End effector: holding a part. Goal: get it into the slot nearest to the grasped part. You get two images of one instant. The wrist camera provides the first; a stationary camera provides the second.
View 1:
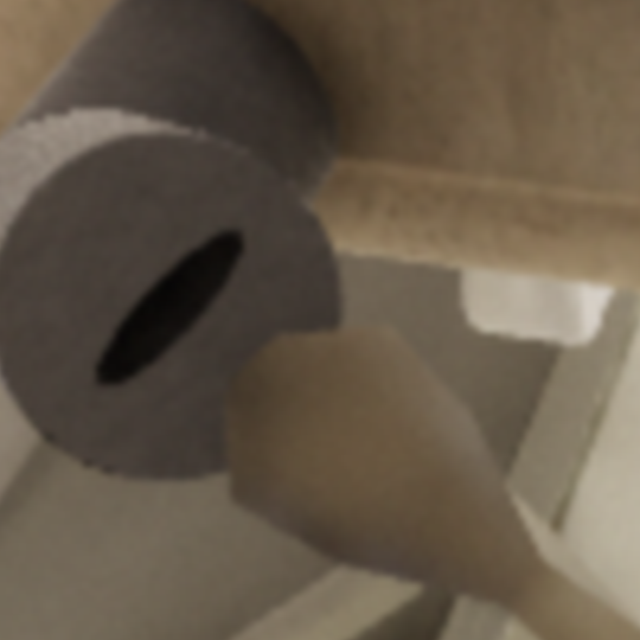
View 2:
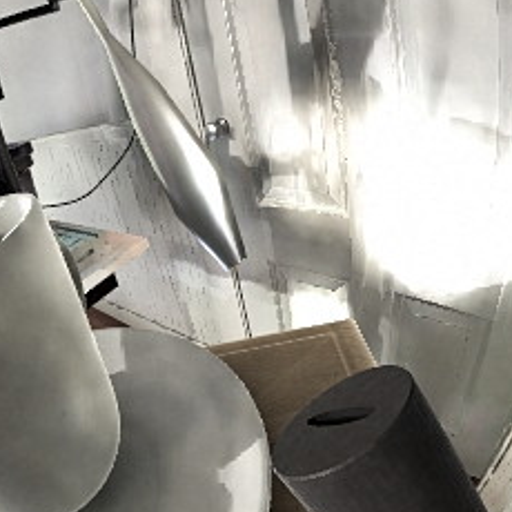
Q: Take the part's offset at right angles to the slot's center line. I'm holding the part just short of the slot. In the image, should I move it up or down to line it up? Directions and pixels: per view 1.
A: up
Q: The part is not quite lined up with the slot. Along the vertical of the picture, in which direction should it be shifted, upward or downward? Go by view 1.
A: Upward
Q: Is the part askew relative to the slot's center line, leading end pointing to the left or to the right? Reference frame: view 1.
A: Left
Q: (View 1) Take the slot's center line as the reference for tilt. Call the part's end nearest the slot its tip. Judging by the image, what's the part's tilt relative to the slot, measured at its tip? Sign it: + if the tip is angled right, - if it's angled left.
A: -5°
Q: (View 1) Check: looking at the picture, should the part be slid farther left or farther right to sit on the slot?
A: Farther left
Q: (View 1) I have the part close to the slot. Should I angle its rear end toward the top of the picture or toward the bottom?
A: Top
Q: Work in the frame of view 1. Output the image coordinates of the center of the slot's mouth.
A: (170, 308)
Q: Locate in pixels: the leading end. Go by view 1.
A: (254, 367)
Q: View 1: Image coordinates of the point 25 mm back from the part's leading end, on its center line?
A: (346, 441)
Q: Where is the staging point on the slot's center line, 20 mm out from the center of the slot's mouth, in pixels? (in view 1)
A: (206, 332)
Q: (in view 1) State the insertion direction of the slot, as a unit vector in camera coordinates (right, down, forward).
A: [-0.35, -0.15, 0.92]
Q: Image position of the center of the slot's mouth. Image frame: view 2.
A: (338, 416)
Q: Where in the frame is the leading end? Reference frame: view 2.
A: (236, 264)
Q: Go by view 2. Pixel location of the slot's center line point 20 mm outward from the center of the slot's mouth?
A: (281, 338)
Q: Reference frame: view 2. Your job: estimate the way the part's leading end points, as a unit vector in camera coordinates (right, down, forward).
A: [0.49, 0.87, 0.06]
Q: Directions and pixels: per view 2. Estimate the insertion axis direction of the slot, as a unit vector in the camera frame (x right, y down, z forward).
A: [0.59, 0.80, 0.13]
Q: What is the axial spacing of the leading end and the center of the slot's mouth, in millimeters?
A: 36
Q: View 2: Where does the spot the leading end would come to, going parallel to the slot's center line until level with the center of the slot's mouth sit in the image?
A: (342, 411)
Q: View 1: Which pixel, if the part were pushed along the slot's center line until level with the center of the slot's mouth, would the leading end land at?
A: (182, 320)
